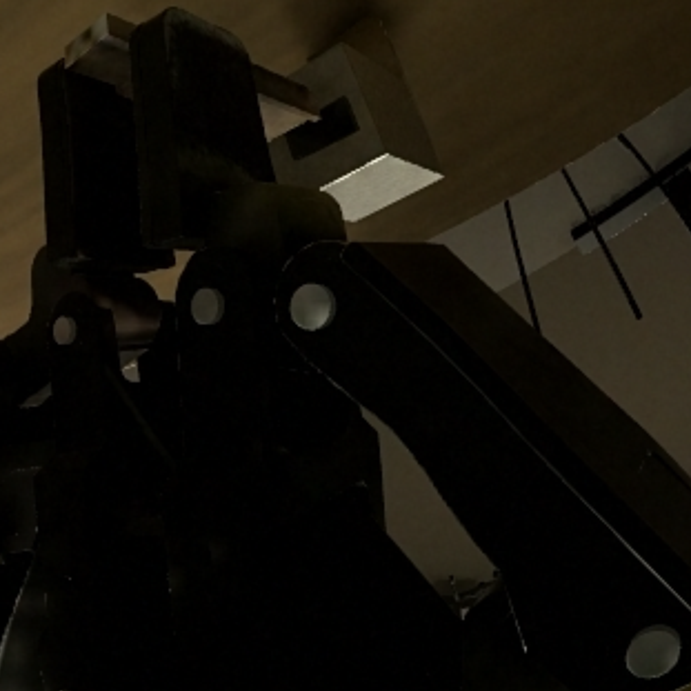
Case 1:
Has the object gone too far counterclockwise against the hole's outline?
No

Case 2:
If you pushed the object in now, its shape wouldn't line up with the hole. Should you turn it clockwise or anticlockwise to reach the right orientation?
Turn it anticlockwise.

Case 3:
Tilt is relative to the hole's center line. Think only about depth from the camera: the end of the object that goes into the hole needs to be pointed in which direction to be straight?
Away from the camera

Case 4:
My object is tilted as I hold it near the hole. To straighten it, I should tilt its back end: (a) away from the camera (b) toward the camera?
b

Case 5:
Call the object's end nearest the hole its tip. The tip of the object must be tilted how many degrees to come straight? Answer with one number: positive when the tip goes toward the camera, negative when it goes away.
-7°
